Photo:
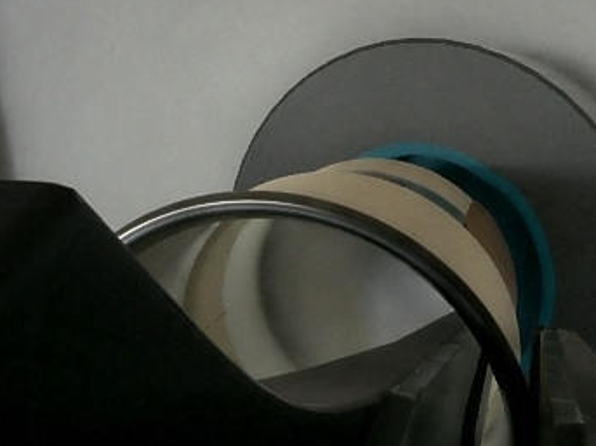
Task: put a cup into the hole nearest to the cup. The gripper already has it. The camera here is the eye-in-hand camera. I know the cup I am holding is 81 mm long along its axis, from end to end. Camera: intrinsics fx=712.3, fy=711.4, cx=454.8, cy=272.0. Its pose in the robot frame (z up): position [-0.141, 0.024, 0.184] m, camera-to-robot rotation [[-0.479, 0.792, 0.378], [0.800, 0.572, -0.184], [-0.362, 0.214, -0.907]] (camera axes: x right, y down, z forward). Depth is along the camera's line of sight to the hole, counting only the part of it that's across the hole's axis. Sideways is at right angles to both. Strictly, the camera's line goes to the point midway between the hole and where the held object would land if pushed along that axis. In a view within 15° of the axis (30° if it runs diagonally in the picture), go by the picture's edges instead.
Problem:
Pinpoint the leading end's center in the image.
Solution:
(382, 285)
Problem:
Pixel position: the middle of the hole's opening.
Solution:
(415, 280)
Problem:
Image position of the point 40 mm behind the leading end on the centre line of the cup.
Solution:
(343, 345)
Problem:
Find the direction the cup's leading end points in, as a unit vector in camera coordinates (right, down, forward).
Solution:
[0.11, -0.29, 0.95]
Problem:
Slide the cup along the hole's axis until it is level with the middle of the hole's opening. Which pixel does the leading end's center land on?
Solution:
(403, 274)
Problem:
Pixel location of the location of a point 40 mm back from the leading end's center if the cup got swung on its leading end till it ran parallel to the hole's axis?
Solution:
(295, 330)
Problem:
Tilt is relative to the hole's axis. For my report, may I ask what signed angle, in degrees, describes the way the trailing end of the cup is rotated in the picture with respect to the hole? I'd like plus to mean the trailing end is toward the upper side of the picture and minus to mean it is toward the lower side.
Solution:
-11°
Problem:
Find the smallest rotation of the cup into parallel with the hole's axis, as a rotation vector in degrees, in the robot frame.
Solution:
[15, 5, 0]
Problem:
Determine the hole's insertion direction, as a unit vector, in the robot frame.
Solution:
[0.00, 0.00, -1.00]
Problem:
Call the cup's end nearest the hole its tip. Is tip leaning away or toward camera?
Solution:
away
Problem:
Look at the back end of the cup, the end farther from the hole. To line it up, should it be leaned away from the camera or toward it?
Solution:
Away
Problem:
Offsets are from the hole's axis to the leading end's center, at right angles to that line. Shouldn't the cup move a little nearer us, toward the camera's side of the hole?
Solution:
Yes
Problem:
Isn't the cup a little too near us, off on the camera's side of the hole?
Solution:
No
